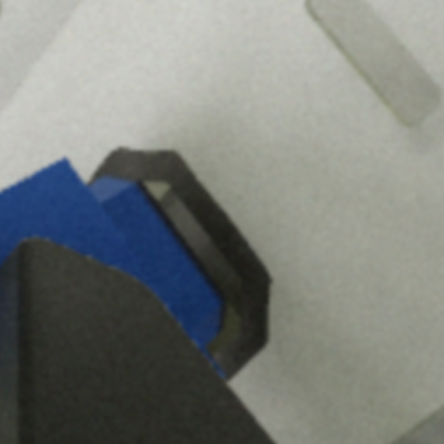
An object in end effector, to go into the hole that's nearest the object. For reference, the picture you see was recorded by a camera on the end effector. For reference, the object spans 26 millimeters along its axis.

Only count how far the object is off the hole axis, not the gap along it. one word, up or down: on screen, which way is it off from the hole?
up
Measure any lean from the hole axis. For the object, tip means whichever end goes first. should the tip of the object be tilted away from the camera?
no
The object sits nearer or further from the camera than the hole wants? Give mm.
Nearer, 3.4 mm.
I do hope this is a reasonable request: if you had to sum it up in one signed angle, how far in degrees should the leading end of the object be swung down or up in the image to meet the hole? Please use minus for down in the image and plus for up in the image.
-10°
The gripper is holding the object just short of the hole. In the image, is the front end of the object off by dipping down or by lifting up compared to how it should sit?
up
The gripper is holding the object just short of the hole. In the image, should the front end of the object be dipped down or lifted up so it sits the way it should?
down
